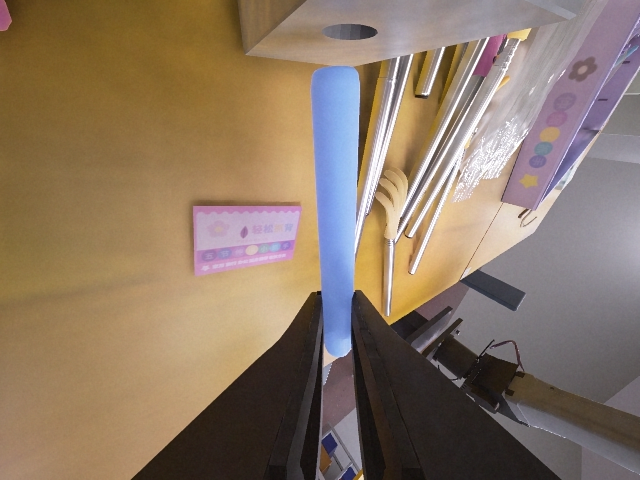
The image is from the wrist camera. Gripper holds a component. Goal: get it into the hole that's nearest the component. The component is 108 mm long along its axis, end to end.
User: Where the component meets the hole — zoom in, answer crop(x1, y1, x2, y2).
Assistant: crop(220, 0, 480, 260)
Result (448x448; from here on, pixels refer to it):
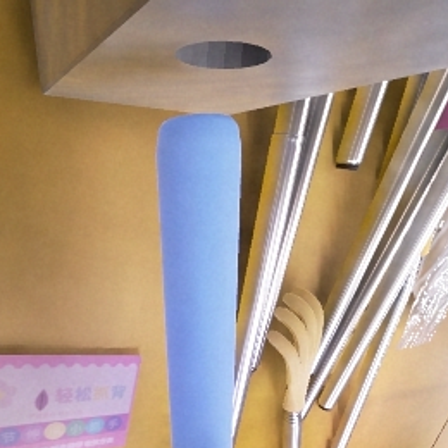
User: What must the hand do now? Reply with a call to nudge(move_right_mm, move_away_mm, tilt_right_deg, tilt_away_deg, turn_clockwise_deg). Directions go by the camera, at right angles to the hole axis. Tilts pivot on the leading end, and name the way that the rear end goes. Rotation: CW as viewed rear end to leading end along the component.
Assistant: nudge(3.0, 2.9, -5, 4, 0)
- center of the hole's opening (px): x=223, y=56
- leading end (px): x=197, y=122
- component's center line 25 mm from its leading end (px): x=199, y=298
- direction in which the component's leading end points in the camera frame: [-0.05, -0.89, -0.46]
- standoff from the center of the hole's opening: 0.8 cm
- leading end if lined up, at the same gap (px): x=217, y=125
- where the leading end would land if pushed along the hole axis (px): x=201, y=49
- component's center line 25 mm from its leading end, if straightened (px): x=188, y=296
